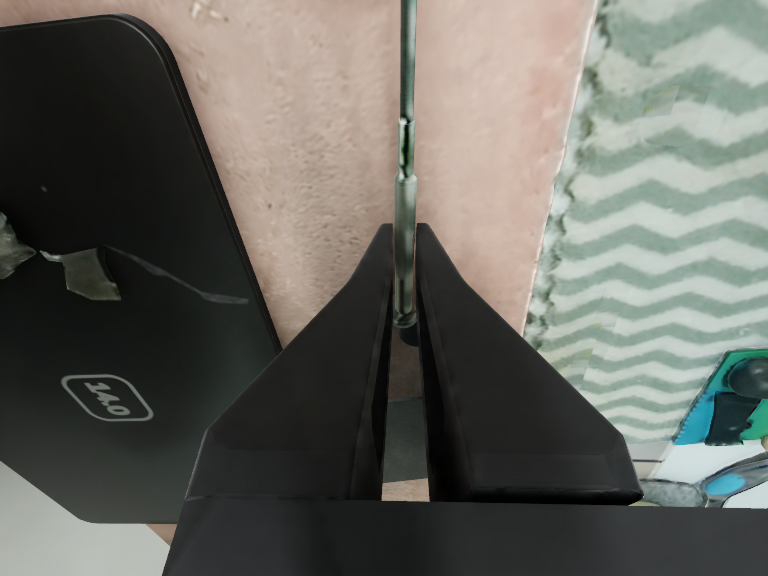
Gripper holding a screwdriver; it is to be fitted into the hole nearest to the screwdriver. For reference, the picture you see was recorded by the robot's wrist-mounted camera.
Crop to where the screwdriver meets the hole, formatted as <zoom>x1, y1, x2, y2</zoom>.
<zoom>340, 200, 510, 370</zoom>
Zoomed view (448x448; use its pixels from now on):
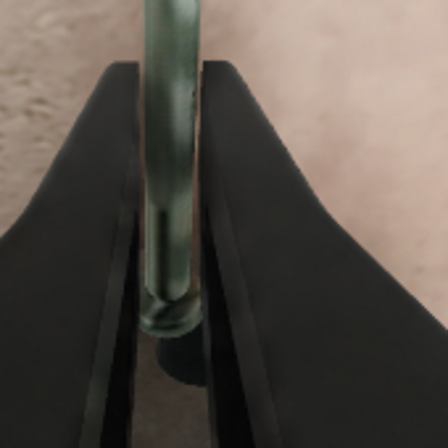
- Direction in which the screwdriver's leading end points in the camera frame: [0.03, 0.64, 0.77]

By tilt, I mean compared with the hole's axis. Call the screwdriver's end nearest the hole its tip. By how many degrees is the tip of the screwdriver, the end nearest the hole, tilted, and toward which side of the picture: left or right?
2° to the right

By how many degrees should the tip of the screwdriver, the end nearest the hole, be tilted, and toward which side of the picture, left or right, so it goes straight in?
2° to the left
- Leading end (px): [166, 310]
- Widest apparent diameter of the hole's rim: 90 px
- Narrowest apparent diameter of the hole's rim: 64 px

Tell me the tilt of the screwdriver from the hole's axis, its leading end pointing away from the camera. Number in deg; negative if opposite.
12

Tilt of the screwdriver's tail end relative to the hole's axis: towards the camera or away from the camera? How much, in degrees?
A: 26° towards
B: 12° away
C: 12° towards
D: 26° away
C
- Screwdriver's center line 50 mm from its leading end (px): [171, 18]
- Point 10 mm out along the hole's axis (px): [205, 301]
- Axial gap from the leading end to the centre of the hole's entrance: 9.9 mm
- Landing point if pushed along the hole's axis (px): [163, 361]

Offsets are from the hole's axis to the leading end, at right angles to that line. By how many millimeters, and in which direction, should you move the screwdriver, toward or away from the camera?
2.4 mm away from the camera
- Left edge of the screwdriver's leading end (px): [129, 307]
